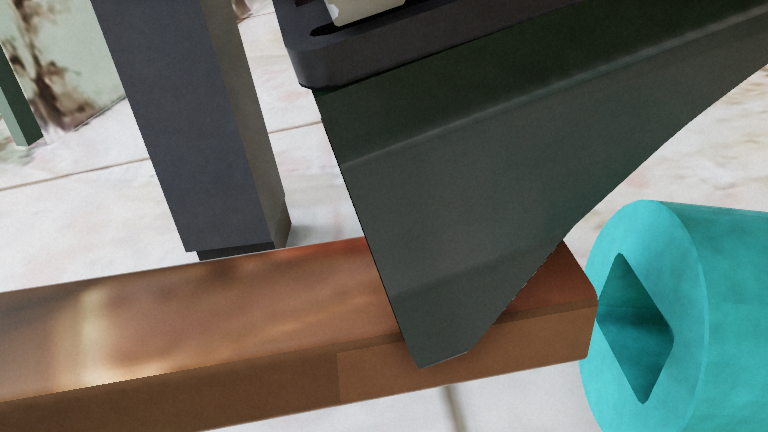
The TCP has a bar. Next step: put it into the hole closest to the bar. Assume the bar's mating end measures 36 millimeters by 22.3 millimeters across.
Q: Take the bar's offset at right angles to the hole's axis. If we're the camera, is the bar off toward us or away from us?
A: toward us

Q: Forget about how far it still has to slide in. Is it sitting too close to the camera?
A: Yes

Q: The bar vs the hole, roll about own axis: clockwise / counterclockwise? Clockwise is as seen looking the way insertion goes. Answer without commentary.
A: Clockwise

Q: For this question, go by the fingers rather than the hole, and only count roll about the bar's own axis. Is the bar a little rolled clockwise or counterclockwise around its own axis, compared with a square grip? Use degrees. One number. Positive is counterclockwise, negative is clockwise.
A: -1

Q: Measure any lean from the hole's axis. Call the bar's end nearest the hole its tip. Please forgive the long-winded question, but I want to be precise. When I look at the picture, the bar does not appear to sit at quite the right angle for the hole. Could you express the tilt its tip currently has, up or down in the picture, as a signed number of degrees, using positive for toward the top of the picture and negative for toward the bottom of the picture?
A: +13°

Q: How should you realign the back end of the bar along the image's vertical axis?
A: Tilt it up

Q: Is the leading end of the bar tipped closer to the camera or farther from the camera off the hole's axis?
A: Closer

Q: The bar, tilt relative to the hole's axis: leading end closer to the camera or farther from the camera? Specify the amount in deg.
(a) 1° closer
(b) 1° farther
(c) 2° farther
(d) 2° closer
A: d

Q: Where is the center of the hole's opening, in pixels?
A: (630, 324)

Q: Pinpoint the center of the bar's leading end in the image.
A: (561, 280)

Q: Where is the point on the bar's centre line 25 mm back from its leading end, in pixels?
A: (464, 296)

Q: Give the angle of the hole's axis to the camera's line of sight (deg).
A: 61

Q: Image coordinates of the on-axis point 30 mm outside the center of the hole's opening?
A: (519, 316)

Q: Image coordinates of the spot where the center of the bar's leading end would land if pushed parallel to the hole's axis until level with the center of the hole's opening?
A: (640, 286)

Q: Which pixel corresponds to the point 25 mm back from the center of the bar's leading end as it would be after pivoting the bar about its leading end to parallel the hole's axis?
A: (464, 272)
